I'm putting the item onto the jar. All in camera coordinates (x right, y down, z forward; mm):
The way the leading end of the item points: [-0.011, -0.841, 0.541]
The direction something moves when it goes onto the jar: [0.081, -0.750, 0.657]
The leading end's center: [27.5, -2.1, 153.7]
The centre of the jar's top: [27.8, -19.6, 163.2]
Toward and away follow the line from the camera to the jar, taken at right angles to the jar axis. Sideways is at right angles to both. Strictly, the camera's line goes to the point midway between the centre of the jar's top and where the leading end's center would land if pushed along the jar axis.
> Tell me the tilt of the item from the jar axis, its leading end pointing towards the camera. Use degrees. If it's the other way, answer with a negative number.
9.2

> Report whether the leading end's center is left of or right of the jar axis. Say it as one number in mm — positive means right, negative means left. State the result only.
1

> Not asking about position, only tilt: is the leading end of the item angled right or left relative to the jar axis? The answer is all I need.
Left

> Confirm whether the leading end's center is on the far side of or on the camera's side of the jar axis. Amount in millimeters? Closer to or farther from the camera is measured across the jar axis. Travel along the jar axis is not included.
4 mm to the far side
